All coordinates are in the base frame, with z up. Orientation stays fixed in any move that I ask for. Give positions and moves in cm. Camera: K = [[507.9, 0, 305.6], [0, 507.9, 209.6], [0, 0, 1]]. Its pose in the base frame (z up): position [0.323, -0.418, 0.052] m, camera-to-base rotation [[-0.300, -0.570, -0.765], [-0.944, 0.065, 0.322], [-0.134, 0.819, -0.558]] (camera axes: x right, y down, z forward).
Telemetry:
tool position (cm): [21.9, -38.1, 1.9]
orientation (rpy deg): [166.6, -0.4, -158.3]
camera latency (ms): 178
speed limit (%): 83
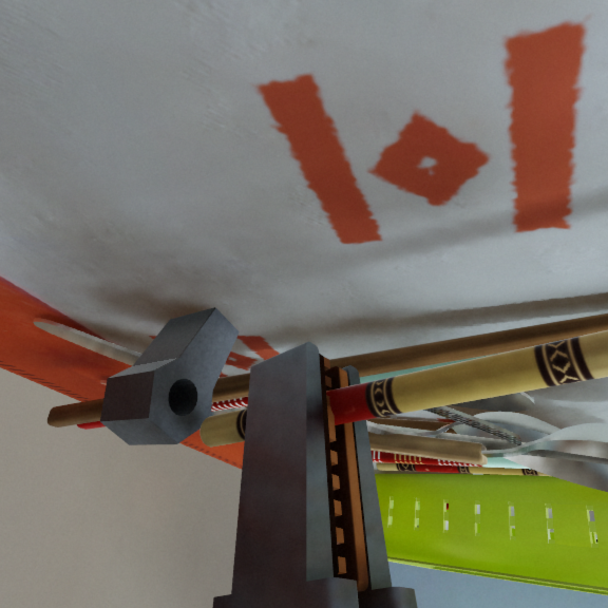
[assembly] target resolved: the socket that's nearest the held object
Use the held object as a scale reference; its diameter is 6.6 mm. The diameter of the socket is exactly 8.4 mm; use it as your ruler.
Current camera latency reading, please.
178 ms
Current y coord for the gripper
-38.1
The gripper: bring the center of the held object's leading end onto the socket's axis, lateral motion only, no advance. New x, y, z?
[22.5, -37.8, 1.2]
